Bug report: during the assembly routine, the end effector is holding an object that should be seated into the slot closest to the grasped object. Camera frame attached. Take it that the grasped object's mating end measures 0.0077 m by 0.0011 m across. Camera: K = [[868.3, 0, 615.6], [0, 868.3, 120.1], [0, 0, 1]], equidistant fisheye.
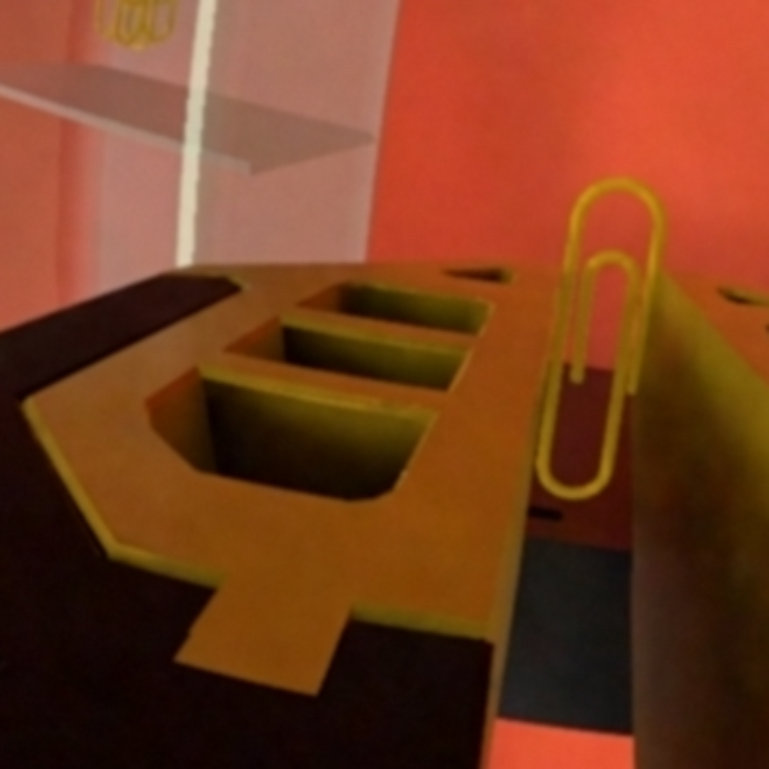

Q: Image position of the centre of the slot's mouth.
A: (522, 509)
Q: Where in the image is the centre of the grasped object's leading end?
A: (570, 497)
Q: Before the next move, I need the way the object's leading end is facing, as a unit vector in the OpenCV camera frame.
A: [-0.14, 0.98, 0.14]
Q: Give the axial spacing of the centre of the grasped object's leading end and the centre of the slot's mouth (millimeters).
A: 2.6 mm
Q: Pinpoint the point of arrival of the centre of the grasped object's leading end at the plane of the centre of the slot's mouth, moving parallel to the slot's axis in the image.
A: (566, 518)
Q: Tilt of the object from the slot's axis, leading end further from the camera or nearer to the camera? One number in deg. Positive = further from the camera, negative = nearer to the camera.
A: 1
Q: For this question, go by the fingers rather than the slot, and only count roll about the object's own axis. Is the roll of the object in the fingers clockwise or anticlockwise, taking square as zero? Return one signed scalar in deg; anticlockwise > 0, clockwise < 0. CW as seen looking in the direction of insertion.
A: -1
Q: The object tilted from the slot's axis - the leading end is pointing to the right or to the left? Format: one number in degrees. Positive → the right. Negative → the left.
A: 1
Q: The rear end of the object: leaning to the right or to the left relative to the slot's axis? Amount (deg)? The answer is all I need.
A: Left, 1 degree
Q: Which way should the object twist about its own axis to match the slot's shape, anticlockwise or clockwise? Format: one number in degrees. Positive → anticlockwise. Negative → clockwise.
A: -3
